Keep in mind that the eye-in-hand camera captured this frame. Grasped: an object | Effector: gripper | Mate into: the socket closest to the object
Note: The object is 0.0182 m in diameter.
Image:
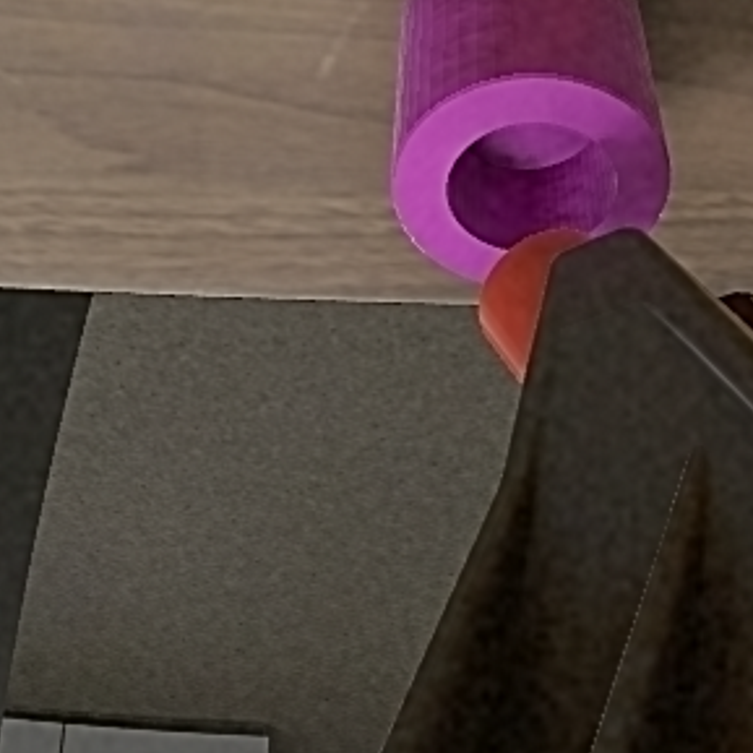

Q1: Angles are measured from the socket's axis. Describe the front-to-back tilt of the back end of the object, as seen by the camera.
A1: Leaning toward the camera

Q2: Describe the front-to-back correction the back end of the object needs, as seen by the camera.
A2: Leaning away from the camera

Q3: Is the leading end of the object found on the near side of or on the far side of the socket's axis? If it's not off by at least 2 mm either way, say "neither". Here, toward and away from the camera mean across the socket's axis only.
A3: neither

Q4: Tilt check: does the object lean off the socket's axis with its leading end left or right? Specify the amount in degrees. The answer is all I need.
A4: left, 21.5°

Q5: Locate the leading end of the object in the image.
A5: (546, 292)

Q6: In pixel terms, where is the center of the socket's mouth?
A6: (531, 190)

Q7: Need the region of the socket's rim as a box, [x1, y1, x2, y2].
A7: [446, 122, 617, 252]

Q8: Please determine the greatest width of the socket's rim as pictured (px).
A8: 171 px

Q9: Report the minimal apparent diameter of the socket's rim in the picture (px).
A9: 129 px

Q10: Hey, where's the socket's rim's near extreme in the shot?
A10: (526, 122)

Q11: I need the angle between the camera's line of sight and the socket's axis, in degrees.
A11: 41.0°

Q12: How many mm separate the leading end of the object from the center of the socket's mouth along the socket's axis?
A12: 19.0 mm

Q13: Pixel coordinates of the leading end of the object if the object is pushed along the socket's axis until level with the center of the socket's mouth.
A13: (537, 190)

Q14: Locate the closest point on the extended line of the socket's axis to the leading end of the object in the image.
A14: (539, 292)
